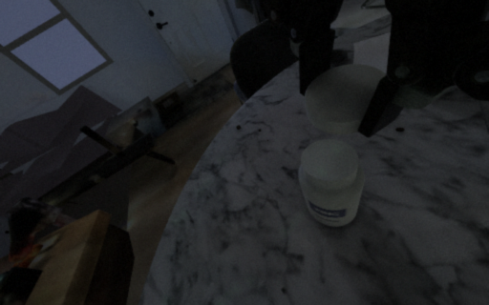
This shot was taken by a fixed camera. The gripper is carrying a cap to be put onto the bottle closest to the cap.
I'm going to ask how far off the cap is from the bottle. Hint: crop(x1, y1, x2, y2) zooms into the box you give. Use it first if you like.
crop(280, 70, 430, 220)
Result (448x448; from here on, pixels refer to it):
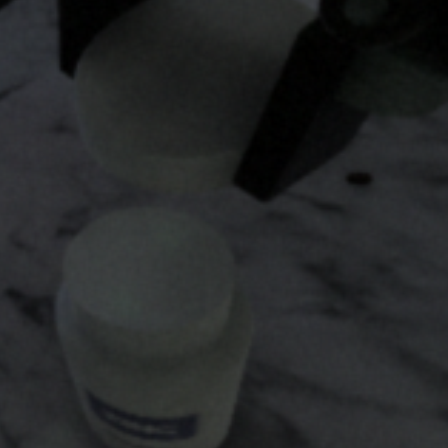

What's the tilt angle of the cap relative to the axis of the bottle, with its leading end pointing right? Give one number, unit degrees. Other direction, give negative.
-1

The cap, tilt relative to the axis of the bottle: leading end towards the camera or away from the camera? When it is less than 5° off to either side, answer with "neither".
away

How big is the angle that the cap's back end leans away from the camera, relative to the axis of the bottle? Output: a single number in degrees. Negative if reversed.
-13

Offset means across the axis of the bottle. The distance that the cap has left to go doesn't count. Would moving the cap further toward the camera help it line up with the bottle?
Yes

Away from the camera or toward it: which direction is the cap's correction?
Toward the camera.

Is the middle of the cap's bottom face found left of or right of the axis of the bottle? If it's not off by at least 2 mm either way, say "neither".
right

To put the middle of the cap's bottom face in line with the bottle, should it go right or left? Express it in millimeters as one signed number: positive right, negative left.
-10.0

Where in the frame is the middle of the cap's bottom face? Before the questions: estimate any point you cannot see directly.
(187, 105)

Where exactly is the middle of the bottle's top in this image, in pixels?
(143, 263)

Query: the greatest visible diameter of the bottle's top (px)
172

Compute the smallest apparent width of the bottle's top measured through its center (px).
125

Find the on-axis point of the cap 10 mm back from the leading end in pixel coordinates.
(189, 75)

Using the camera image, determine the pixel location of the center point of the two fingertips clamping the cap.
(180, 113)

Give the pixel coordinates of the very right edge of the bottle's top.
(235, 263)

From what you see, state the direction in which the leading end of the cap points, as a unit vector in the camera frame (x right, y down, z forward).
[0.42, 0.42, 0.81]

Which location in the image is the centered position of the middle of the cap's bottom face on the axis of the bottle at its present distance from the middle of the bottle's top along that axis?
(137, 171)

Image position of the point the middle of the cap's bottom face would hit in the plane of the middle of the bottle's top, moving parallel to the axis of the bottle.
(184, 204)
